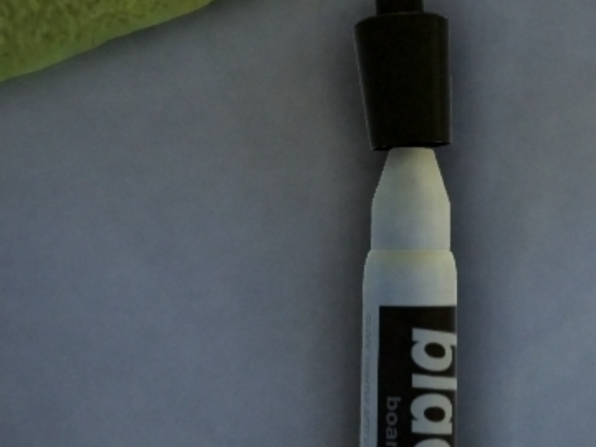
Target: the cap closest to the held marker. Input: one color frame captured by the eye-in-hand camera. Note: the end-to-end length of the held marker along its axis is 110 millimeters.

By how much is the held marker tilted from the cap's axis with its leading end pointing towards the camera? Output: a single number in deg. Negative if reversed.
-4

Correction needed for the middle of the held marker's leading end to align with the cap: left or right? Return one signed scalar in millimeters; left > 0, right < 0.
0.0

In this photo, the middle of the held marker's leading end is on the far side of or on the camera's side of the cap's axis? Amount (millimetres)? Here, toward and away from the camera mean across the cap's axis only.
Hard to tell from this view: somewhere between 12.0 mm to the camera's side and 4.0 mm to the far side. I'd look again from closer, or from another side.

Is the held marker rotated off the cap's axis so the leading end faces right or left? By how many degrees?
5° right

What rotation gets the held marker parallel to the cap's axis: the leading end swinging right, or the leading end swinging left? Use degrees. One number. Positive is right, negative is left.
-5
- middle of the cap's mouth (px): (411, 145)
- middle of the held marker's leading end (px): (411, 150)
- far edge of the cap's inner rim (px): (411, 148)
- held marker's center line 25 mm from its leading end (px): (410, 285)
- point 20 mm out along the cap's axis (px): (420, 251)
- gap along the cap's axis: 1.1 mm
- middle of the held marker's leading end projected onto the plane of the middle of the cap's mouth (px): (411, 144)
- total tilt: 7°
